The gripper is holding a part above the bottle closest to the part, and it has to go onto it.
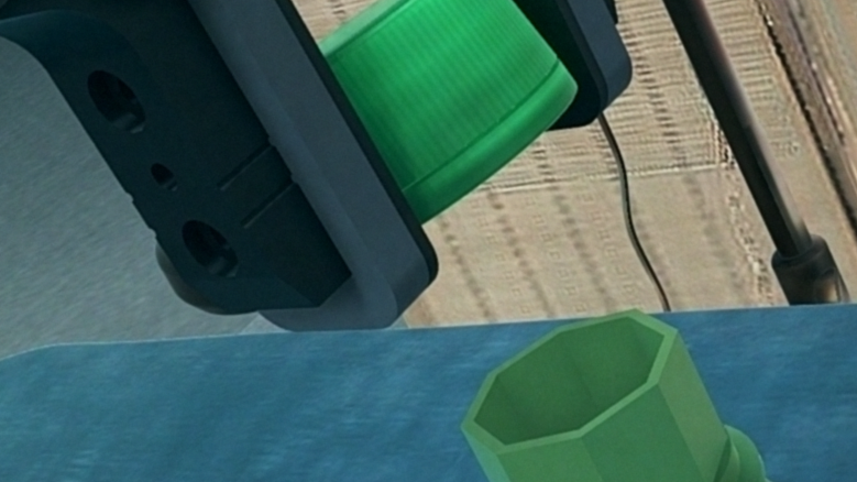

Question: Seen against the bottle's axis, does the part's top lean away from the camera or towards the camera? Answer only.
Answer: Away
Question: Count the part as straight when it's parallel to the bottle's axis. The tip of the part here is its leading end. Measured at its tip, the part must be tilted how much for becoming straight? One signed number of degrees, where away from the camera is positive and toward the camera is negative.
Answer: +10°
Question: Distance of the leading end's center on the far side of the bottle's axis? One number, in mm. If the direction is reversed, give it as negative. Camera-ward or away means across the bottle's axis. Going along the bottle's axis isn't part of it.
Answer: 4
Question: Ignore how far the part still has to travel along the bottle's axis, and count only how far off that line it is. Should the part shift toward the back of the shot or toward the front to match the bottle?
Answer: Toward the front
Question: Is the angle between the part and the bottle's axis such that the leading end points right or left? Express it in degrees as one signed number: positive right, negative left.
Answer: 10
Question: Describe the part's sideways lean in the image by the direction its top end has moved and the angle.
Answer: Left, 10°
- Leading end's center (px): (457, 172)
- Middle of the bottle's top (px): (569, 378)
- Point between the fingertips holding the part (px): (433, 150)
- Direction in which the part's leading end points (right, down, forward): [0.56, 0.80, 0.22]
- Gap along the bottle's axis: 25 mm
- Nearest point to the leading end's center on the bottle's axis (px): (469, 181)
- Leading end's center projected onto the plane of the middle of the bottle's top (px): (555, 365)
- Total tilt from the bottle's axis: 14°
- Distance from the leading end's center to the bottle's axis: 4 mm
